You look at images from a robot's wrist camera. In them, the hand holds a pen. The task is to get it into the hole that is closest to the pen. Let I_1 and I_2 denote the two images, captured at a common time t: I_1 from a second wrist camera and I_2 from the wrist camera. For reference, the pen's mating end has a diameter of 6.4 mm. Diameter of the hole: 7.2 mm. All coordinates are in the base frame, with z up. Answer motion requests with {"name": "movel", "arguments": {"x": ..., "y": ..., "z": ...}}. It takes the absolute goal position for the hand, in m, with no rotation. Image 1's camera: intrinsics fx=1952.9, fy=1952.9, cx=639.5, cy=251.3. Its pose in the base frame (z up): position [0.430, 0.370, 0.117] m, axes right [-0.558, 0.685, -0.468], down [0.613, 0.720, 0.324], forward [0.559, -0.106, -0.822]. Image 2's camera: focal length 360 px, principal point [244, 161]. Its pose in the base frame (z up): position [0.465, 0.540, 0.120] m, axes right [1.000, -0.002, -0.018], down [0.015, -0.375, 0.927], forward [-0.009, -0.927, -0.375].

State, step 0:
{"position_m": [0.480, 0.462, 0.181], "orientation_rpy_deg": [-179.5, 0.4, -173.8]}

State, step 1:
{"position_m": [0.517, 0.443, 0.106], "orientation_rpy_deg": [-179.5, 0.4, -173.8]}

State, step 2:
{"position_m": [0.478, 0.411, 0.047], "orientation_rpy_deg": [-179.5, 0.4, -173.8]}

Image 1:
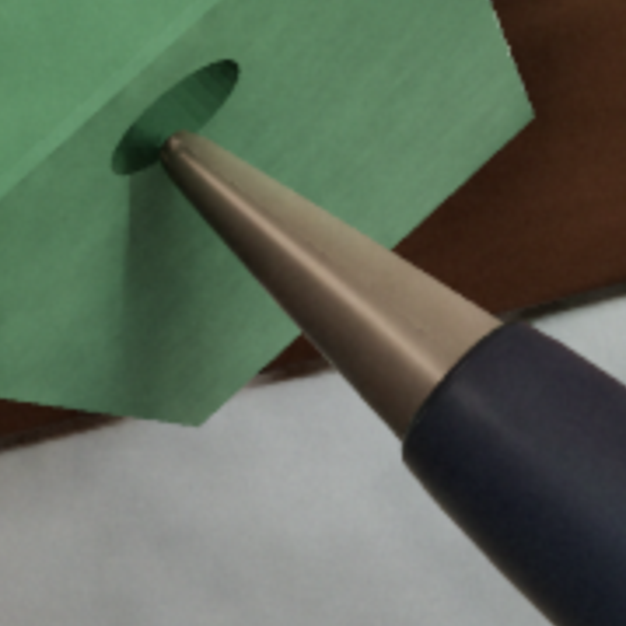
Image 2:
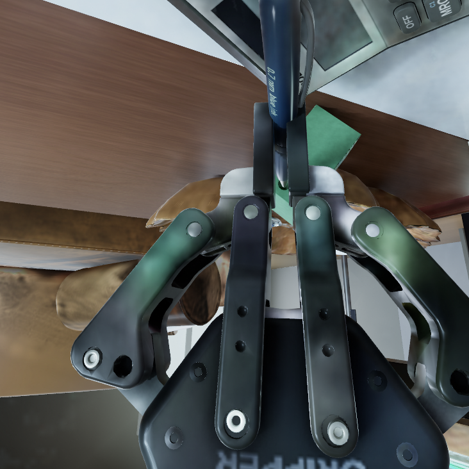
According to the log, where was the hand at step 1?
[0.517, 0.443, 0.106]

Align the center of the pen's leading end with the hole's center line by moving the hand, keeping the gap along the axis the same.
{"name": "movel", "arguments": {"x": 0.478, "y": 0.411, "z": 0.045}}
